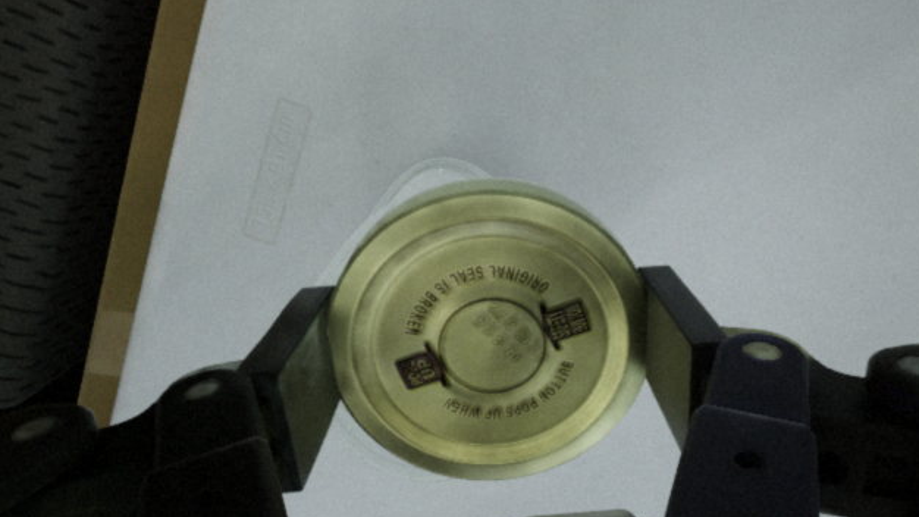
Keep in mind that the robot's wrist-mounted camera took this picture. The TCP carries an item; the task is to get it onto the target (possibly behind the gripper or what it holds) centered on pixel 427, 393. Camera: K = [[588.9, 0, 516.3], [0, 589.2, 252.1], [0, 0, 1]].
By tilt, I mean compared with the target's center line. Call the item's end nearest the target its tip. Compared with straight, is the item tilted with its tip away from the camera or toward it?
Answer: It's tilted with its tip toward the camera.

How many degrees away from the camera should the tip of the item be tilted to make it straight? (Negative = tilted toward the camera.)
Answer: 4°

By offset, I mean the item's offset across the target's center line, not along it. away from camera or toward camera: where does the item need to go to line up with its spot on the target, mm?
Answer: away from camera, 32.3 mm

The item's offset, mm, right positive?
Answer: 13.9 mm

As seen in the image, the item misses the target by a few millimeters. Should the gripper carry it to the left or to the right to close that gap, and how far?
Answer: To the left, 13.9 mm

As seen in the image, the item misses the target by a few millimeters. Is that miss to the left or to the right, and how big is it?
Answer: To the right, 13.9 mm
